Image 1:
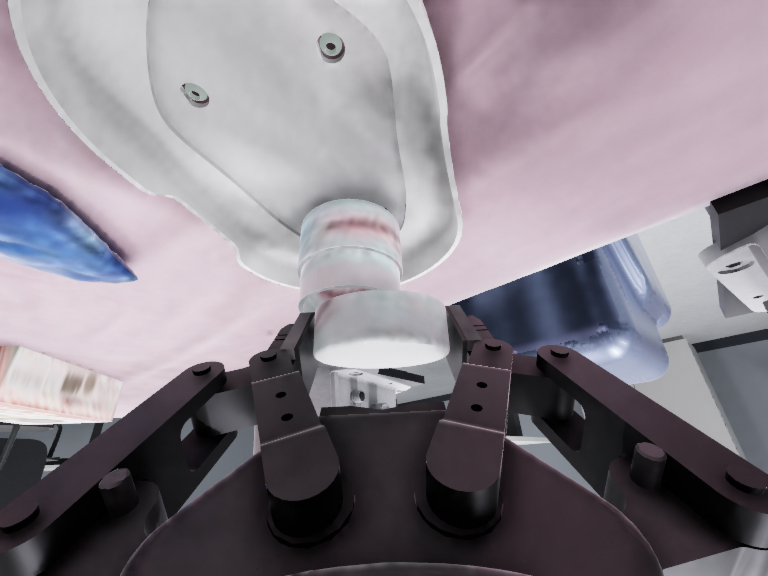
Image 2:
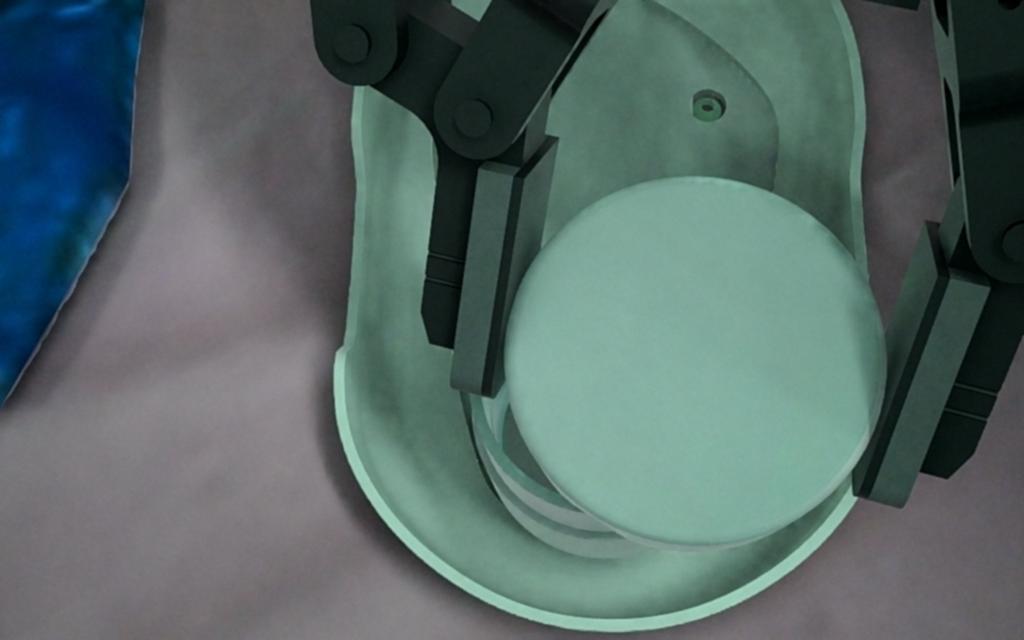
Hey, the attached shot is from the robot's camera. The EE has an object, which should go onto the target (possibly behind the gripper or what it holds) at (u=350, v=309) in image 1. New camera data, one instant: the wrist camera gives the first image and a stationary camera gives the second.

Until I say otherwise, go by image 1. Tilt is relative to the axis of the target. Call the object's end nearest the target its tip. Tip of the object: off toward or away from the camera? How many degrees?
Toward, 4.9°

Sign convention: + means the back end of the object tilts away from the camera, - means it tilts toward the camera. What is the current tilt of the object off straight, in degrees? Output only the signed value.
+4.9

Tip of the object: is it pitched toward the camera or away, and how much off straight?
Toward, 4.9°

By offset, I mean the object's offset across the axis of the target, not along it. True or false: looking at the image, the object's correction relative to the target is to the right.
False

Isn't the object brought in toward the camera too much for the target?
Yes
